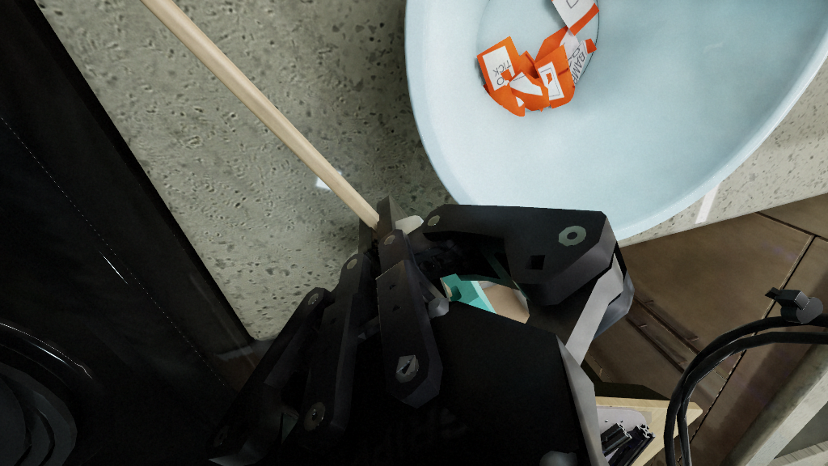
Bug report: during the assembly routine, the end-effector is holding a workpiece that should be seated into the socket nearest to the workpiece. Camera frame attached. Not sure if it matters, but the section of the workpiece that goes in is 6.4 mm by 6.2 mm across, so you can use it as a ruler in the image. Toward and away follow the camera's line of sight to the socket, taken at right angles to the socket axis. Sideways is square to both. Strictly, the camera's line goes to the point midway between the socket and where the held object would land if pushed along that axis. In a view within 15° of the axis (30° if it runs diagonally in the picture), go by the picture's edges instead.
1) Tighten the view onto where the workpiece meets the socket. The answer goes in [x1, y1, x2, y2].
[410, 250, 510, 350]
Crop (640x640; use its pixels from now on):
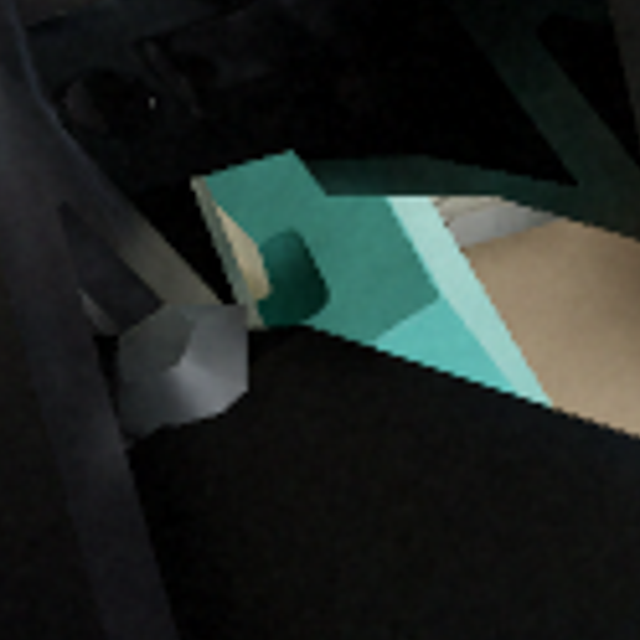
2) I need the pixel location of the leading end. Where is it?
(236, 286)
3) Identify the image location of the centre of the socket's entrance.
(263, 293)
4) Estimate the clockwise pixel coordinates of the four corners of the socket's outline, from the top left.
(196, 285), (295, 222), (335, 302), (230, 368)
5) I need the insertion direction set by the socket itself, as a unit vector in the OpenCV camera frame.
[0.54, 0.67, 0.52]
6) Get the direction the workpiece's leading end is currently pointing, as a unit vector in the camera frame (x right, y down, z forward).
[0.57, 0.63, 0.53]
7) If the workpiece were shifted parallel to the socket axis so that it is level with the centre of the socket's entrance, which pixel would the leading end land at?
(241, 291)
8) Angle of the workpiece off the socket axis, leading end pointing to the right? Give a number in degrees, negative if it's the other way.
3.1
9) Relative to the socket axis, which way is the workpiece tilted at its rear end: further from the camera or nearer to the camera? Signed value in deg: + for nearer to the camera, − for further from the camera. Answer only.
0.9
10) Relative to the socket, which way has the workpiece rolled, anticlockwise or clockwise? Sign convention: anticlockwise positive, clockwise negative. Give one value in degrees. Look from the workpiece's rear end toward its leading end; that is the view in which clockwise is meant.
-5.8
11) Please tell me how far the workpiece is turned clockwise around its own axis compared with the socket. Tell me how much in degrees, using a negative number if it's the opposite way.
5.8
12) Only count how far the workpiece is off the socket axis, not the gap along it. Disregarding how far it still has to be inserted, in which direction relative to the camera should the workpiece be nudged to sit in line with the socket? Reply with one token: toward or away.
toward
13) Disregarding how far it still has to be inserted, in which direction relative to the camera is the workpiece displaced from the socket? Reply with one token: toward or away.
away
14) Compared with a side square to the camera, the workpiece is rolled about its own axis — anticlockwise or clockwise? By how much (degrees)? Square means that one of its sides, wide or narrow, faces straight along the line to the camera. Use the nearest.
clockwise, 20.8 degrees
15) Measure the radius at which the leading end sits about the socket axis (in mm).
2.4 mm
